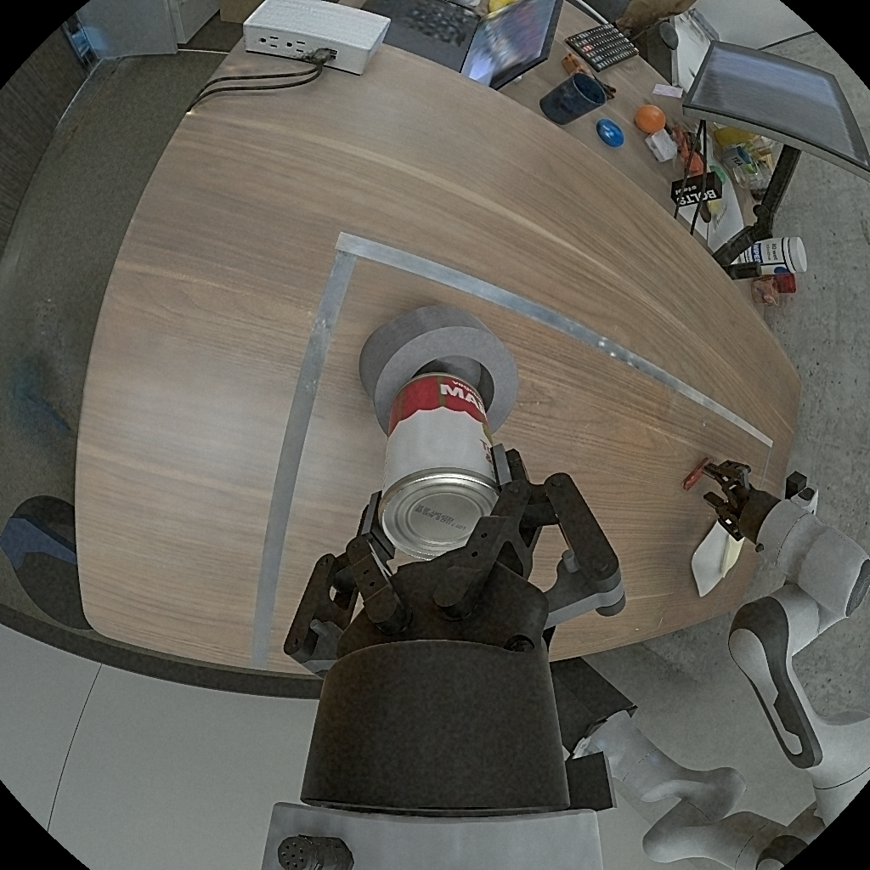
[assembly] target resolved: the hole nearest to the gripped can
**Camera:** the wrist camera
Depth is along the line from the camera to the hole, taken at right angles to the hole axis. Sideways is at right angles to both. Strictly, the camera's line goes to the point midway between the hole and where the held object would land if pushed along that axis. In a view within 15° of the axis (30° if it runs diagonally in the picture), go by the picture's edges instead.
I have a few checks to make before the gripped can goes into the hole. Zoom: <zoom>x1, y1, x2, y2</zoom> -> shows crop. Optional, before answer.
<zoom>320, 340, 560, 580</zoom>
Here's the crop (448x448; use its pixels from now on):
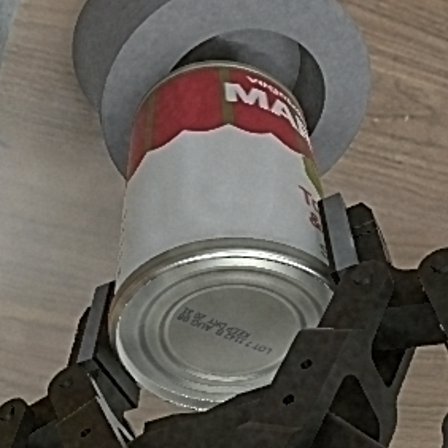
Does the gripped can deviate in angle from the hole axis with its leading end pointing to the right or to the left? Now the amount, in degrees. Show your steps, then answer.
Leading end at [218, 137]
50 mm back along its center line: [224, 221]
If it were straight, that would be at [255, 221]
The difference has a component of 28.0 px to the left
At about 3.09 px/mm, that's 28.0 / 3.09 = 9.1 mm
Its back end leans asin(9.1 / 50) = 10° that way, so its leading end points to the right
So: right, 10°
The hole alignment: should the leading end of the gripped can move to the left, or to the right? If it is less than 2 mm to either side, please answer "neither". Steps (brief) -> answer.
Leading end at [218, 137], hole at [242, 108]
Gap along the axis ≈ 7.8 mm
Pushed straight in, it lands at [213, 126]
Its miss has a component of 34.3 px to the left
Scale that way ≈ 2.59 px/mm
Offset = 34.3 / 2.59 = 13.2 mm
So: right
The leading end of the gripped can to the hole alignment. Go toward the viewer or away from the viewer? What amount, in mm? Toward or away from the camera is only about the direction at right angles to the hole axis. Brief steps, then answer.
Leading end at [218, 137], hole at [242, 108]
Gap along the axis ≈ 7.8 mm
Pushed straight in, it lands at [213, 126]
Its miss has a component of 4.2 px away from the viewer
Scale that way ≈ 2.11 px/mm
Offset = 4.2 / 2.11 = 2.0 mm
So: toward, 2.0 mm
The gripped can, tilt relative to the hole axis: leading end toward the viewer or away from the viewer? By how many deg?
away, 6°
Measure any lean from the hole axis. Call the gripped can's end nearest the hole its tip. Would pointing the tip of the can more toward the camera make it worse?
No
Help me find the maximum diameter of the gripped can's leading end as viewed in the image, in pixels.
174 px
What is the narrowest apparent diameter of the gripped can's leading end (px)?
146 px
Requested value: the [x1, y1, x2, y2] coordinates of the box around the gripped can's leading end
[131, 59, 305, 206]
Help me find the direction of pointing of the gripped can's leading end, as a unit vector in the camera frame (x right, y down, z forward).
[-0.03, -0.58, 0.81]
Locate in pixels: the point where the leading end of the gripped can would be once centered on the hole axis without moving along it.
[248, 118]
